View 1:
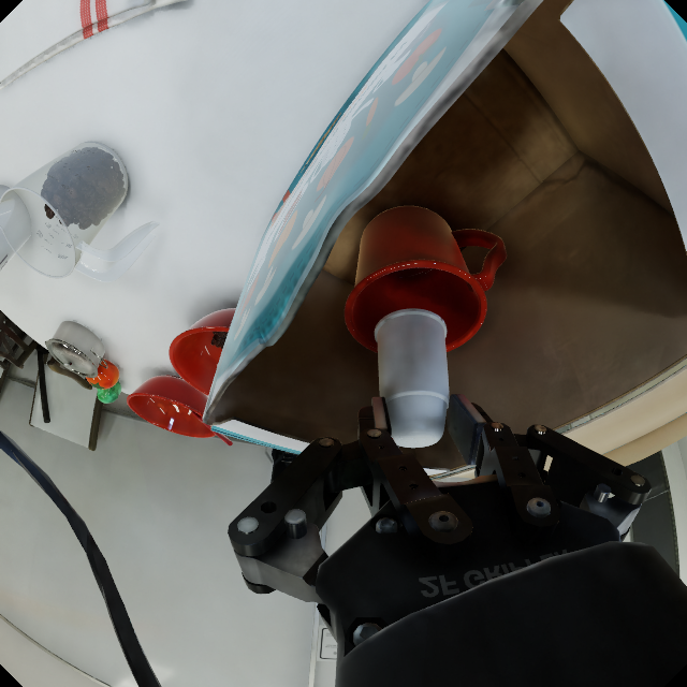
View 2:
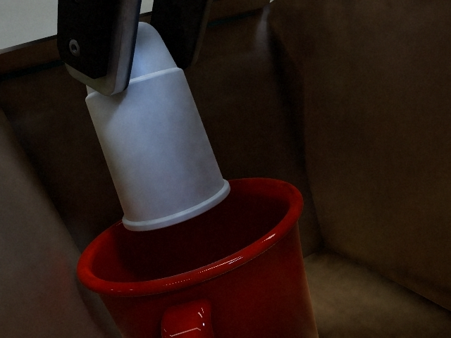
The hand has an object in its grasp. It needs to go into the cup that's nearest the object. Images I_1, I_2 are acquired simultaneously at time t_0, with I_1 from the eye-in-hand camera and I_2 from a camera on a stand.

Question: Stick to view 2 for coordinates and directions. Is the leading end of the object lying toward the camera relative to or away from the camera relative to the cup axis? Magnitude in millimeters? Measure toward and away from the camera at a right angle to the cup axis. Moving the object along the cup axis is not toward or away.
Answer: 7 mm away
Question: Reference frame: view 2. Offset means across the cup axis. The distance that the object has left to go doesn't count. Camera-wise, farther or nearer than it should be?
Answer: Farther
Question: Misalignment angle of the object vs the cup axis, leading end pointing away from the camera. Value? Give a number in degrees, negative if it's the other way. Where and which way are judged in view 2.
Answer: -1.2
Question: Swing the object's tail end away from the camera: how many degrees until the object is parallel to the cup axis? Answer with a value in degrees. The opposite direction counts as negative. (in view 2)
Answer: -1.2
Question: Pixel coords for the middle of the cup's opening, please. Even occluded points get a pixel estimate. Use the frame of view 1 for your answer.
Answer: (416, 319)
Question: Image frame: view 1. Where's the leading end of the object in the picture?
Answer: (410, 330)
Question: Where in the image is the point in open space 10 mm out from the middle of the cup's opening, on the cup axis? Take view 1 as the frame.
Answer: (418, 331)
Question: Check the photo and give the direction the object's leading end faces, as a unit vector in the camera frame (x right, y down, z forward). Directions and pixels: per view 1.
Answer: [0.07, -0.82, 0.58]
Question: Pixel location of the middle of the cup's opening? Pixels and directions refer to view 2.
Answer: (189, 220)
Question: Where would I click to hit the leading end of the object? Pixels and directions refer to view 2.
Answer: (178, 207)
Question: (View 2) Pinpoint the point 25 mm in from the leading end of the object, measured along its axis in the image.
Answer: (158, 150)
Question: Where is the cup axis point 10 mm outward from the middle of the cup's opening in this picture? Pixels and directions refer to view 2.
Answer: (181, 197)
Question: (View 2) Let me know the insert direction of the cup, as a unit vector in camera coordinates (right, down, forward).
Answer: [0.28, 0.93, 0.24]
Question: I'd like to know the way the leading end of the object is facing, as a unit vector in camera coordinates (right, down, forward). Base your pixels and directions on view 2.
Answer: [0.29, 0.93, 0.22]
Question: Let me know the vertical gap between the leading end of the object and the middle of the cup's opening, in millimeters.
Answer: 4
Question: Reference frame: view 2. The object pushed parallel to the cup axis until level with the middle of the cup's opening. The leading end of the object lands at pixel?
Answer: (181, 216)
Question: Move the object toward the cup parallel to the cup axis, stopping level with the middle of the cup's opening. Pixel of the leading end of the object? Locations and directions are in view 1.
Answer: (410, 325)
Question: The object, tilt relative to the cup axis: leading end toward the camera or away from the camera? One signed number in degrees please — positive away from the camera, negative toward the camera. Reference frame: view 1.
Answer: -1.2
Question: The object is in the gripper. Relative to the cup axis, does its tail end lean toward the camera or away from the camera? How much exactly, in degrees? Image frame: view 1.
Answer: 1.2° away
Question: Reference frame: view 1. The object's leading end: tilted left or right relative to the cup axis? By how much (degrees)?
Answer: 0.7° right
